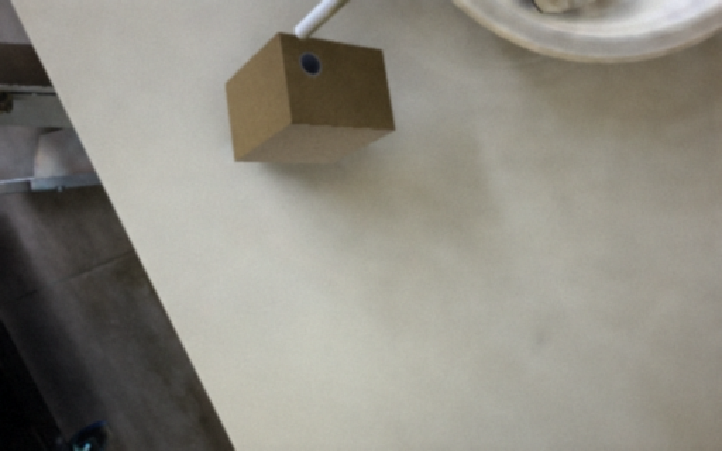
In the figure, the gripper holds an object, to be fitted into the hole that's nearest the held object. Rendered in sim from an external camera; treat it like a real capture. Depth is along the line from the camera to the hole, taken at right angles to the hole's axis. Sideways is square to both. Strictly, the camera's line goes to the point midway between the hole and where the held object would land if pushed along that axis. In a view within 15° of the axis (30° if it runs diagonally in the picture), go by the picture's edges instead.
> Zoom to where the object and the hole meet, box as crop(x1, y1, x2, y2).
crop(210, 0, 360, 150)
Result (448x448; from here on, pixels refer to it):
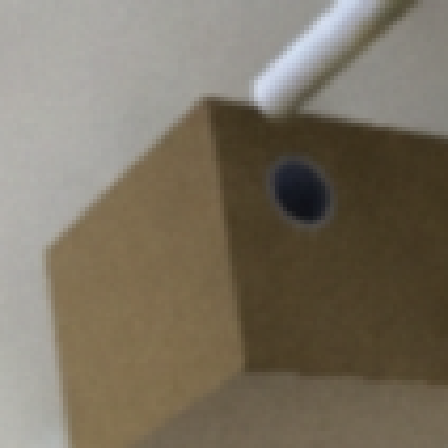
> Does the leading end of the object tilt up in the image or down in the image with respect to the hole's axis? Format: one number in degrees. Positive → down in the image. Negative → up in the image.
0
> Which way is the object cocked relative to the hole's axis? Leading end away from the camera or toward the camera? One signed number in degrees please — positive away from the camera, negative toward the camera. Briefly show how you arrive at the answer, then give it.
Leading end at (272, 99)
10 mm back along its center line: (333, 43)
If it were straight, that would be at (328, 48)
The difference has a component of 7.6 px away from the camera
At about 8.17 px/mm, that's 7.6 / 8.17 = 0.9 mm
Its rear end leans asin(0.9 / 10) = 5° that way, so its leading end points toward the camera
So: -5
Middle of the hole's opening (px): (301, 191)
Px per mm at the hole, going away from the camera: 7.9
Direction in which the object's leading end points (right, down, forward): [-0.62, 0.26, 0.74]
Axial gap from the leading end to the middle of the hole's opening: 4.9 mm
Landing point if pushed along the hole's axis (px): (247, 122)
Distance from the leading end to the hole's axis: 8.1 mm
